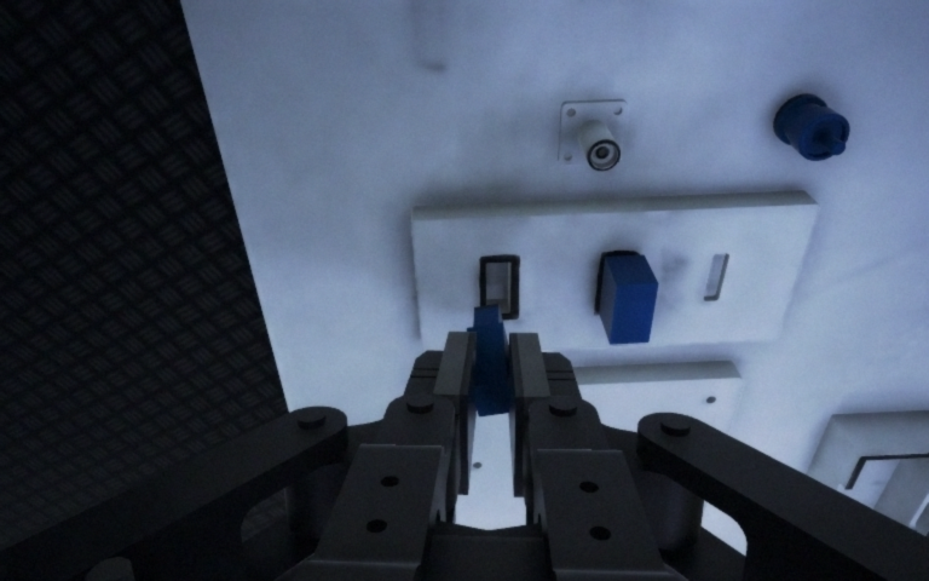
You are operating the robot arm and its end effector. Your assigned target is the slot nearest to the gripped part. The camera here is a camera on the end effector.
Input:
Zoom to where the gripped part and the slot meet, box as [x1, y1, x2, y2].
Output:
[350, 150, 630, 430]
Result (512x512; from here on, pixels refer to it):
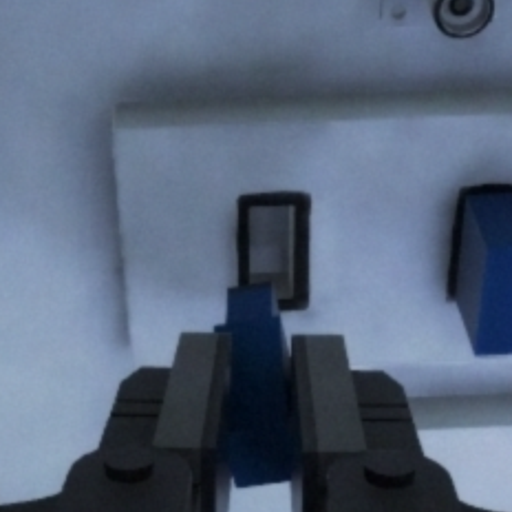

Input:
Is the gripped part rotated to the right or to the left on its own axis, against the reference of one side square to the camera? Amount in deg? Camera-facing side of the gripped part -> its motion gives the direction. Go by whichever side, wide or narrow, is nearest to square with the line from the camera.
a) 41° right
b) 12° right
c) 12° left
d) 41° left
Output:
c

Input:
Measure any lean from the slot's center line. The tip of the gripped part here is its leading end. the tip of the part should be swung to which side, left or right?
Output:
left

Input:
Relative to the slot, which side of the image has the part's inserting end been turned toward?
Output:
Right

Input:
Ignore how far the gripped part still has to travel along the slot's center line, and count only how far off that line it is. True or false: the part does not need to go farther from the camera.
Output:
False

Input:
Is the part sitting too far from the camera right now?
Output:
No

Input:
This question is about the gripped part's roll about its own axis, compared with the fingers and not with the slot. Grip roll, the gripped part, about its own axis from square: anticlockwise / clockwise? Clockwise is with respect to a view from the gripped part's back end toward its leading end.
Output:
anticlockwise

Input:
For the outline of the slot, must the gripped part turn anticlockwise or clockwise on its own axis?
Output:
clockwise

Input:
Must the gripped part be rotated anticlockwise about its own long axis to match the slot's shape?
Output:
no

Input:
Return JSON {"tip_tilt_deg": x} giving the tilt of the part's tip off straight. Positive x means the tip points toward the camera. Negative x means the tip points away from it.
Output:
{"tip_tilt_deg": -2}

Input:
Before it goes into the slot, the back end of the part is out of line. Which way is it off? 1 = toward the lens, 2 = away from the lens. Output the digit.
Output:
1
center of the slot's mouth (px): (271, 255)
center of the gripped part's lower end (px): (262, 334)
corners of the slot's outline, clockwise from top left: (248, 206), (295, 204), (293, 301), (249, 303)
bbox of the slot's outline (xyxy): [248, 204, 295, 303]
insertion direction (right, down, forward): [-0.03, -0.57, 0.82]
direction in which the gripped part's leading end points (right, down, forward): [0.04, -0.56, 0.83]
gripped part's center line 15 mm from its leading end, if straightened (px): (270, 403)
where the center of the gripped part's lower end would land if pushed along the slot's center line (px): (251, 241)
